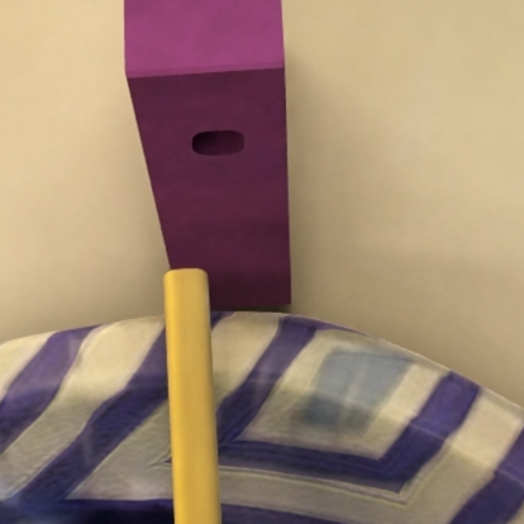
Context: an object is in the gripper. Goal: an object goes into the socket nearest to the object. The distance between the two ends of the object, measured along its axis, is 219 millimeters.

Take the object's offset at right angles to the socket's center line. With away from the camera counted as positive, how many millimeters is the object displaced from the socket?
2 mm

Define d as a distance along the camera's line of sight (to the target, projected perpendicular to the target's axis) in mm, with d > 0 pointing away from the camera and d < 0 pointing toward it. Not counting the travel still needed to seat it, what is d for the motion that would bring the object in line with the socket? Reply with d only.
-2

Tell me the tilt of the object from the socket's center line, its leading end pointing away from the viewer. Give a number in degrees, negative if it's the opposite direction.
0

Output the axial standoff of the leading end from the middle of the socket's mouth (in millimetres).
16

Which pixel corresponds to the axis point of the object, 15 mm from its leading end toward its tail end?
[191, 401]

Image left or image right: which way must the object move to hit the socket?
Image right

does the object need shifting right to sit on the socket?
yes

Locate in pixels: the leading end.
[185, 276]

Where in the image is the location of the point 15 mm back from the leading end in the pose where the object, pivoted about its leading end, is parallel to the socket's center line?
[189, 401]

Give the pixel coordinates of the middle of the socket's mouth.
[218, 143]

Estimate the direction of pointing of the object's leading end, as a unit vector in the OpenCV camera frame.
[-0.04, -0.94, 0.33]

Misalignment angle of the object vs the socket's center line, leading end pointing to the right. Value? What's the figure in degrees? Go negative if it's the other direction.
-1

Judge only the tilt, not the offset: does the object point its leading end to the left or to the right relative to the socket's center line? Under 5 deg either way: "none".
none

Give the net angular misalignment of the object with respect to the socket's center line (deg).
1
